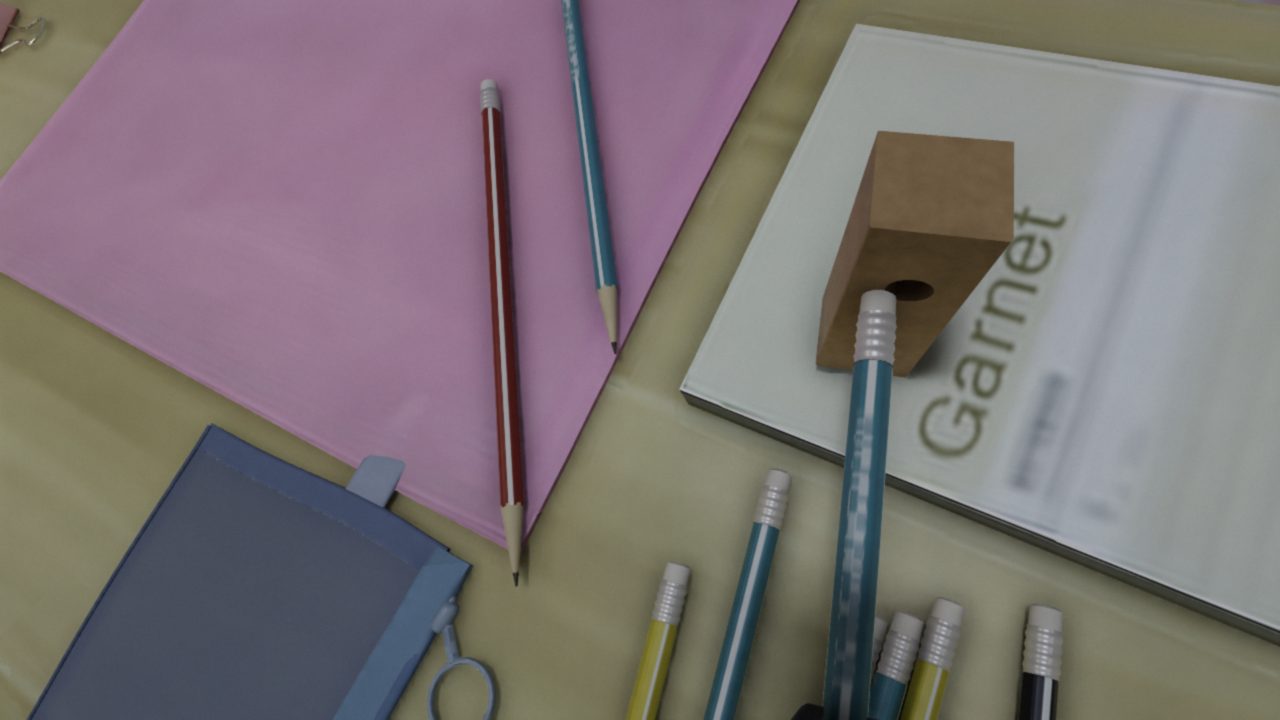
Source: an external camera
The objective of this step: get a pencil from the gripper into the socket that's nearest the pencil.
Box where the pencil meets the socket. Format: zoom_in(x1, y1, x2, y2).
zoom_in(800, 260, 990, 450)
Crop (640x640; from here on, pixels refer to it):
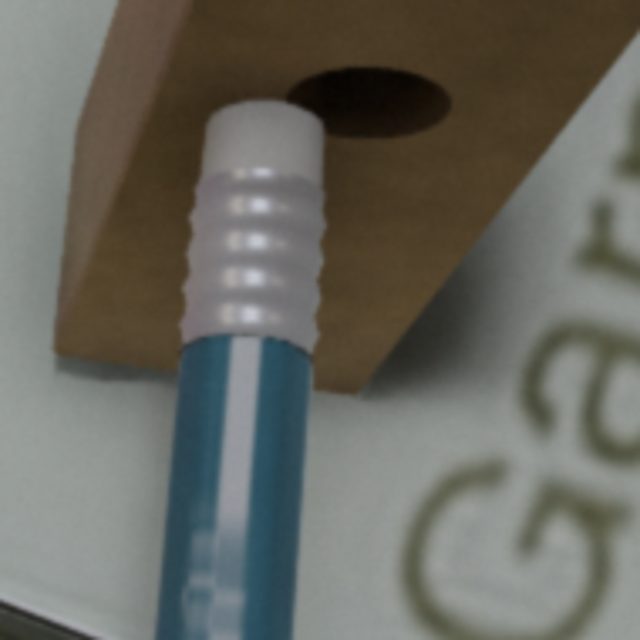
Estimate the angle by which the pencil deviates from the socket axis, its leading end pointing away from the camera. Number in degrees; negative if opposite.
0
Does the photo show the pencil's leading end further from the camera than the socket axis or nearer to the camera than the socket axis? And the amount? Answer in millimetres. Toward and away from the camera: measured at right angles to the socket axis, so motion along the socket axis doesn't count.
Further, 1.3 mm
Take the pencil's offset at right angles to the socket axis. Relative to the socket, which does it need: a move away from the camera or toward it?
toward
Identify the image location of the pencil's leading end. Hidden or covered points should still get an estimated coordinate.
(265, 118)
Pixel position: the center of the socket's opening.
(367, 104)
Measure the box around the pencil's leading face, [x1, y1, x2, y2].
[207, 92, 325, 143]
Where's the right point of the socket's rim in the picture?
(452, 106)
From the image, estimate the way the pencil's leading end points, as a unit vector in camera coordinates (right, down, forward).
[0.19, -0.93, 0.33]
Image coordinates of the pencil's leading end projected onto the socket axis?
(366, 111)
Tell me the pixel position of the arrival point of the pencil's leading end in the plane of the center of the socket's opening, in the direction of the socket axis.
(266, 111)
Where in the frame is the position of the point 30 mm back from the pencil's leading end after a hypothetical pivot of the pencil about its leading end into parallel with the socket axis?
(226, 607)
